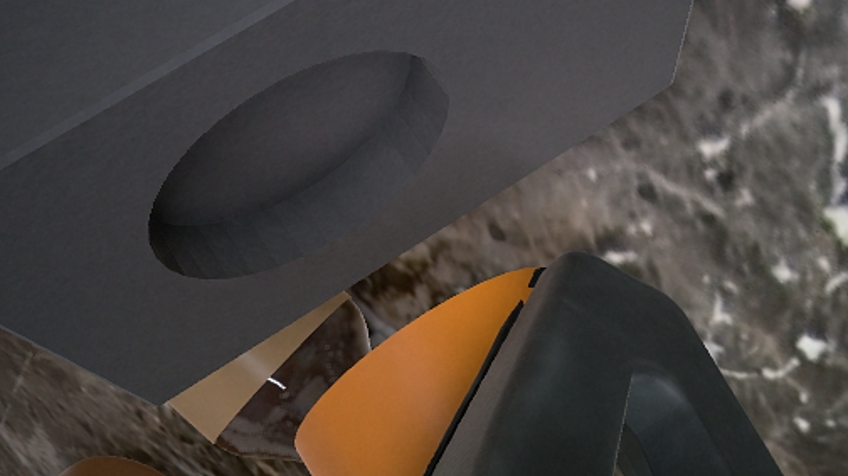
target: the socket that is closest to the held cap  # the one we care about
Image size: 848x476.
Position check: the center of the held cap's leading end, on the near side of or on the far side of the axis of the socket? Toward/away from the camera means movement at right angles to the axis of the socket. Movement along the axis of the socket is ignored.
Far side

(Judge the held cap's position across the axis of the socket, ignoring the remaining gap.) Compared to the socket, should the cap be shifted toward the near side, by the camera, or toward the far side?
Toward the near side, 5 mm.

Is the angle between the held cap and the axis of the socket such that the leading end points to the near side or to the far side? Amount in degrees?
0°
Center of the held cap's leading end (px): (430, 365)
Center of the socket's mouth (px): (308, 175)
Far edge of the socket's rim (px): (346, 233)
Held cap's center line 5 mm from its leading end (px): (456, 402)
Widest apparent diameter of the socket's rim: 339 px
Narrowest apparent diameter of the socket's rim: 165 px
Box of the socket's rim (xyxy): [148, 50, 448, 278]
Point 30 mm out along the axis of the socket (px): (454, 396)
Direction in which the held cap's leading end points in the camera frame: [-0.56, -0.77, 0.31]
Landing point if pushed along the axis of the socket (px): (317, 192)
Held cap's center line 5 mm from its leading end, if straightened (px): (455, 403)
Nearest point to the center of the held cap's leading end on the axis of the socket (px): (426, 353)
